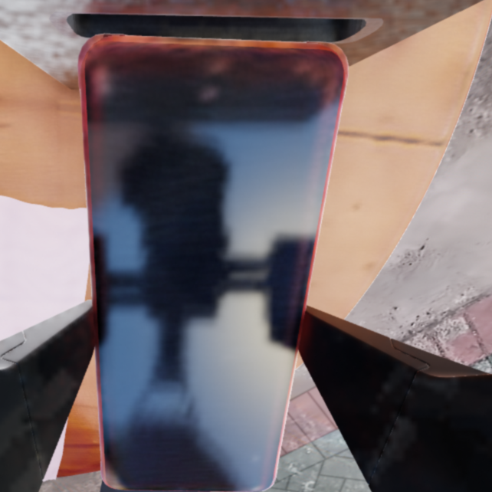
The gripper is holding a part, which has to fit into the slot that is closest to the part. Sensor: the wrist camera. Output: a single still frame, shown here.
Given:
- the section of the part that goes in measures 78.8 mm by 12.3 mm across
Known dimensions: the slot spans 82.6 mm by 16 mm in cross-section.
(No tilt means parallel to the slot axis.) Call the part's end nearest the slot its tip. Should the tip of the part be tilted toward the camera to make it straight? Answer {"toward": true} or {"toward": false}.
{"toward": true}

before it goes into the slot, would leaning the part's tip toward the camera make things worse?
no
